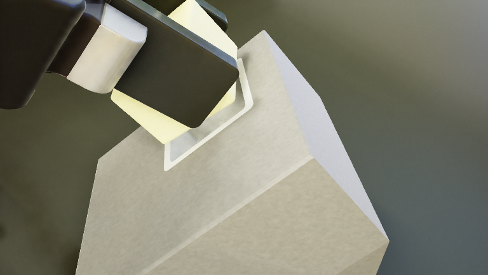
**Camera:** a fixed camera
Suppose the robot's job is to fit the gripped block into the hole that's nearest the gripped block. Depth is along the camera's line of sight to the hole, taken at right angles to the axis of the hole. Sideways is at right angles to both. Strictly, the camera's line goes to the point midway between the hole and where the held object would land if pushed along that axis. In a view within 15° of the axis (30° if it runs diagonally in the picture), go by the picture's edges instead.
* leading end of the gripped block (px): x=202, y=95
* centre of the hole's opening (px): x=204, y=111
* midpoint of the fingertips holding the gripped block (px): x=213, y=70
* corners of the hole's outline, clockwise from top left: x=170, y=115, x=236, y=64, x=246, y=106, x=170, y=163
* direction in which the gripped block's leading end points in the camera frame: [0.62, 0.59, 0.52]
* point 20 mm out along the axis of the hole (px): x=159, y=65
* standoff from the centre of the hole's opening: 0.4 cm
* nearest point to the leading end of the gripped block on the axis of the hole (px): x=195, y=101
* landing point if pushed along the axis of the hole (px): x=212, y=105
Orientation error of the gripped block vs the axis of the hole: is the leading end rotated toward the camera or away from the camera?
away
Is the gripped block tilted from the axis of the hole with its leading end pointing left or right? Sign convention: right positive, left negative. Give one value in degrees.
+1.6
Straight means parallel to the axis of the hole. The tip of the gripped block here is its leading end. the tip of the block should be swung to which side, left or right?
left
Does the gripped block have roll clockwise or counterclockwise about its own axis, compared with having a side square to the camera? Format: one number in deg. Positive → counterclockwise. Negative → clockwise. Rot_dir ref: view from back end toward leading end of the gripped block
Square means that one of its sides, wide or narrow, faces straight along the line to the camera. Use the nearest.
-28.9
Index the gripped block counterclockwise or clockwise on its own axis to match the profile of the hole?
counterclockwise
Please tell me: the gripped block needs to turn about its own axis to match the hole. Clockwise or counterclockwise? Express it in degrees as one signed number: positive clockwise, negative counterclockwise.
-11.5
